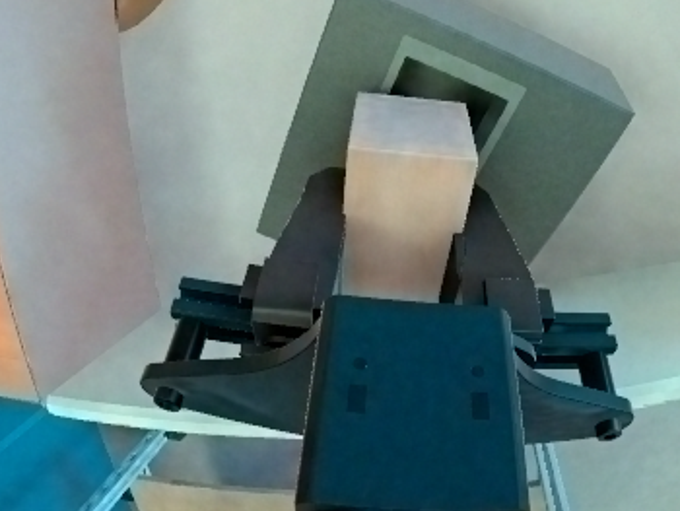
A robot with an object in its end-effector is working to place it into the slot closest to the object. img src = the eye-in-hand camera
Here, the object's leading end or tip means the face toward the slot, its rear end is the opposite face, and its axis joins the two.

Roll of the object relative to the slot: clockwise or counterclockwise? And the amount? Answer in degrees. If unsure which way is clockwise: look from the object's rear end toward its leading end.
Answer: counterclockwise, 16°

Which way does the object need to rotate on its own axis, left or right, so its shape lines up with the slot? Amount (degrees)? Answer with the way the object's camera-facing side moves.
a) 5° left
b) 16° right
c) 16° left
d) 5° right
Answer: b
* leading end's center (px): x=399, y=189
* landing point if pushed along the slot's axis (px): x=400, y=183
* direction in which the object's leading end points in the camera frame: [0.04, -0.49, 0.87]

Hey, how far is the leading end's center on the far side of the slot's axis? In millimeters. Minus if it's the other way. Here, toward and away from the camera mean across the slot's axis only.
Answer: +6.6

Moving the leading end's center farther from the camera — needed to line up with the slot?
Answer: no
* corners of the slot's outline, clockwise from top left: x=405, y=55, x=509, y=100, x=419, y=256, x=332, y=221
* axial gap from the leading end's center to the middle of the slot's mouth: 3.4 mm

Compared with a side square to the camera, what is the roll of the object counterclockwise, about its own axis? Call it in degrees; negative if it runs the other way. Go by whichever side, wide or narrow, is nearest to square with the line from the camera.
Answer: -6
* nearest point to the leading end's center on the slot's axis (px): x=412, y=173
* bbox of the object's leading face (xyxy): [344, 91, 465, 269]
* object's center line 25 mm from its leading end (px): x=398, y=245
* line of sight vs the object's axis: 35°
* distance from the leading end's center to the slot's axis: 7.2 mm
